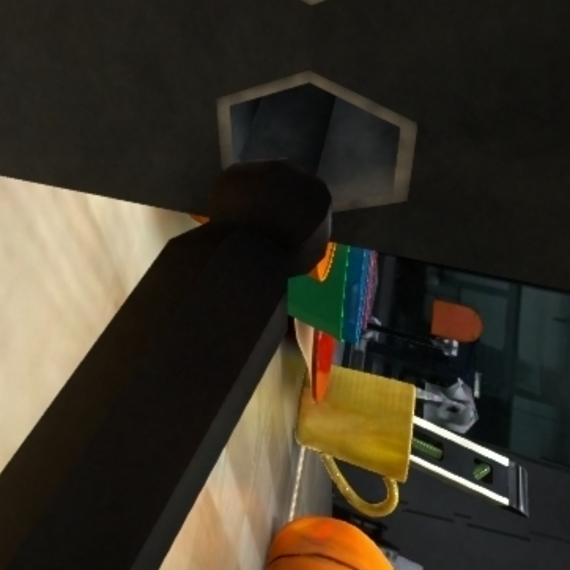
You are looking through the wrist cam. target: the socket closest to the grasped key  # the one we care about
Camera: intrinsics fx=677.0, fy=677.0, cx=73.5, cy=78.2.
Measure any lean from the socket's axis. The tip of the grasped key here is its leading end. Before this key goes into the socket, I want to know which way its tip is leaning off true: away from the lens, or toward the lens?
Toward the lens
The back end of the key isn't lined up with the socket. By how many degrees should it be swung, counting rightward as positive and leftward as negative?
+12°
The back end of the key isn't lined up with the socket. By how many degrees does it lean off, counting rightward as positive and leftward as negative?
-12°
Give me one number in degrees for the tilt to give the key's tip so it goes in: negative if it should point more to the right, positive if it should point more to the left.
+12°
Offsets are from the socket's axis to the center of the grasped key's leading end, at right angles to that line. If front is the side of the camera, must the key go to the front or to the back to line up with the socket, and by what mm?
To the back, 2 mm.
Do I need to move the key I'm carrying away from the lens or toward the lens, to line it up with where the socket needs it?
I need to move it away from the lens.
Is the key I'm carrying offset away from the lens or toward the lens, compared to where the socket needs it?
It's offset toward the lens.
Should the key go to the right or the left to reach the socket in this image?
The right
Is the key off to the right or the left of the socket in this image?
The left
